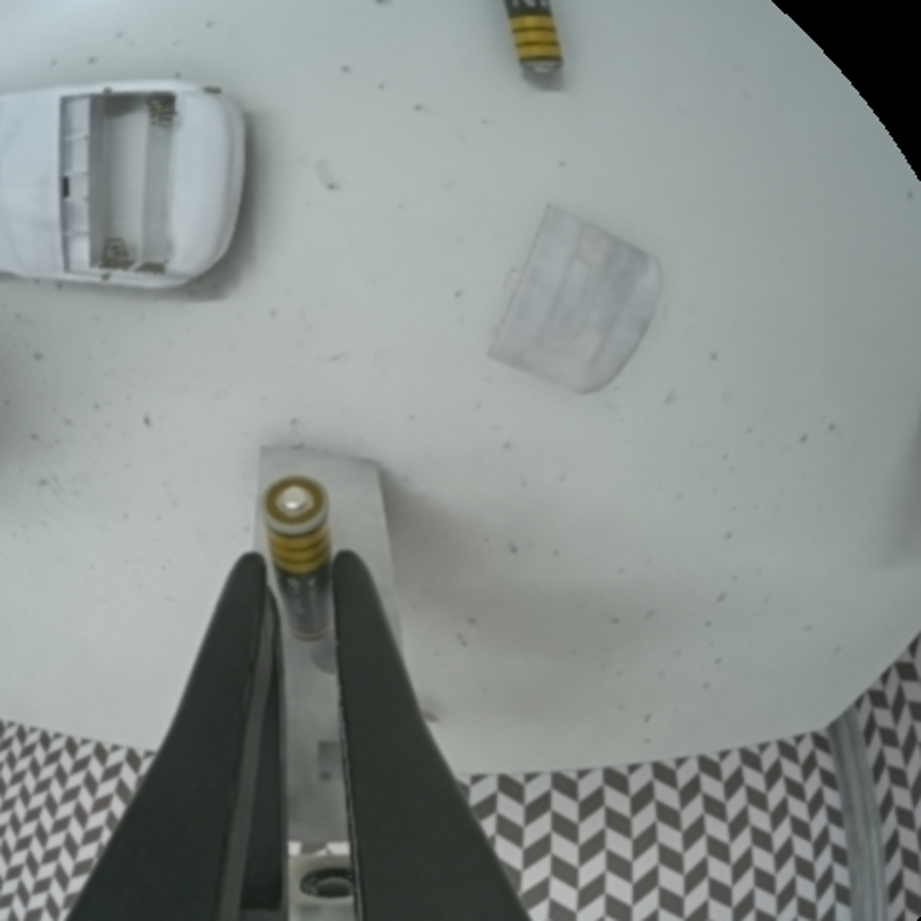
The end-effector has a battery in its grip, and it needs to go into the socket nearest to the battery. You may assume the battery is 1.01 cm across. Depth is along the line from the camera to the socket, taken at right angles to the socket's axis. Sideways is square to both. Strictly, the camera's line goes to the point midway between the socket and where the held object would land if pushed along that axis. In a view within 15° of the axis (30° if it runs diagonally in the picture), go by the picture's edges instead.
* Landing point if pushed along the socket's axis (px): (303, 641)
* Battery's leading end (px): (310, 622)
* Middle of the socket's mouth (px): (334, 651)
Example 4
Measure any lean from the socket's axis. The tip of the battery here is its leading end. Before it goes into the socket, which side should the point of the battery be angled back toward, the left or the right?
It should be angled back toward the left.
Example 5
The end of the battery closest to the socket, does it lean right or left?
It leans right.
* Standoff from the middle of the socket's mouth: 9 mm
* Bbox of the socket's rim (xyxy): [308, 628, 360, 674]
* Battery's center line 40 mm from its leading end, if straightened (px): (354, 486)
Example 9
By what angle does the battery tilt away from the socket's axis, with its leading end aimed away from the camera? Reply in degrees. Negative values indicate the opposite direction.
12
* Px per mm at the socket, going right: 4.3
